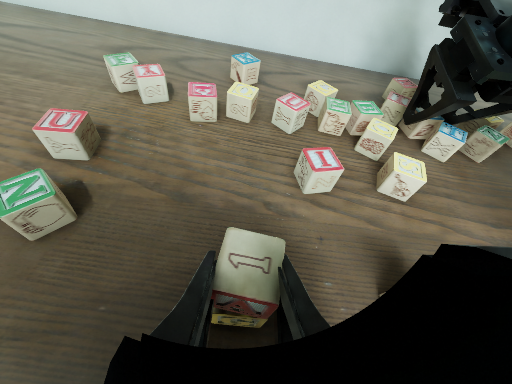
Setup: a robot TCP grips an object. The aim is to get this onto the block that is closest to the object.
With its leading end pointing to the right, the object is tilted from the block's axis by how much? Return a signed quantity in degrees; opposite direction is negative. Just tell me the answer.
-0.1
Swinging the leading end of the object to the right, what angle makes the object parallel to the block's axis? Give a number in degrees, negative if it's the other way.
0.1
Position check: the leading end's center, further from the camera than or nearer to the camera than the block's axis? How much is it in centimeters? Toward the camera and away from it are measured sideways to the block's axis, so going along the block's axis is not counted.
0.1 cm further
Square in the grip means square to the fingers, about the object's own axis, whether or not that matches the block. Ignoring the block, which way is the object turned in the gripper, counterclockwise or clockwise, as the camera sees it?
It's turned clockwise in the gripper.
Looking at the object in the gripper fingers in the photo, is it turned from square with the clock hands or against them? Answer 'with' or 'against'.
with
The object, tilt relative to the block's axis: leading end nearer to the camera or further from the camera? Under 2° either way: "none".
none
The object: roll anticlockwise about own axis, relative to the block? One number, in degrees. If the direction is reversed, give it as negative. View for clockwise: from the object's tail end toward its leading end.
-6.7
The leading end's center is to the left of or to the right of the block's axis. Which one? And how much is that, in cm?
0.0 cm
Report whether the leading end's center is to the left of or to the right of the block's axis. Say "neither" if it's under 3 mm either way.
neither
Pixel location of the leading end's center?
[244, 283]
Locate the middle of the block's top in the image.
[242, 285]
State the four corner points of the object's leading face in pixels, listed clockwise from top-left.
[225, 251], [273, 262], [265, 319], [209, 306]
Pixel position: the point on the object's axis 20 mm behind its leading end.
[248, 269]
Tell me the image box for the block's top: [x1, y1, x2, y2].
[211, 255, 269, 319]
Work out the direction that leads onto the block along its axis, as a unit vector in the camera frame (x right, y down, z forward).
[-0.14, 0.62, 0.77]
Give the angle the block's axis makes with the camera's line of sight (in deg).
16.9
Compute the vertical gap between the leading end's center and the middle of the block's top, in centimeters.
0.2
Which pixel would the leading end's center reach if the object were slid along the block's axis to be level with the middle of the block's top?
[243, 284]
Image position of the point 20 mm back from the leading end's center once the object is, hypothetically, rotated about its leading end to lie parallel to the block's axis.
[248, 270]
